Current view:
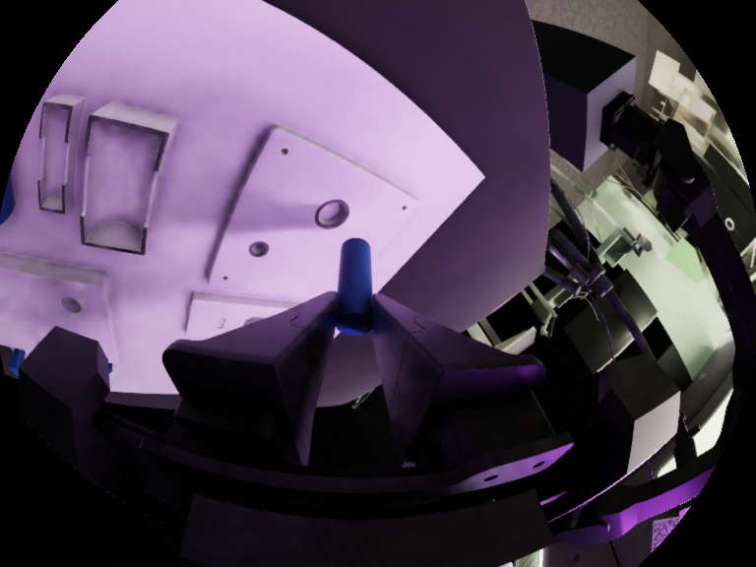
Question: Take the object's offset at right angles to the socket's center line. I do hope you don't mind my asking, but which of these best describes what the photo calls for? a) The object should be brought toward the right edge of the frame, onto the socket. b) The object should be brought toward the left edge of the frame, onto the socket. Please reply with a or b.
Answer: b
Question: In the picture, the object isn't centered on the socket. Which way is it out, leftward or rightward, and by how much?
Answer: Rightward, 3 mm
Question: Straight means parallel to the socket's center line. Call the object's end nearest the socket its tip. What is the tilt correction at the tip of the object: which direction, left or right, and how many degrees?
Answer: Left, 18°
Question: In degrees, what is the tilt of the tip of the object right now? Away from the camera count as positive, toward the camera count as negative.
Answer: +15°
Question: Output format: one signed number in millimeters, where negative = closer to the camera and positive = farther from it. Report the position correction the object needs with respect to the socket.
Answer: -4
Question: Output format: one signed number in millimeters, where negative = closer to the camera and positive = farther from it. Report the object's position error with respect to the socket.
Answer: 4
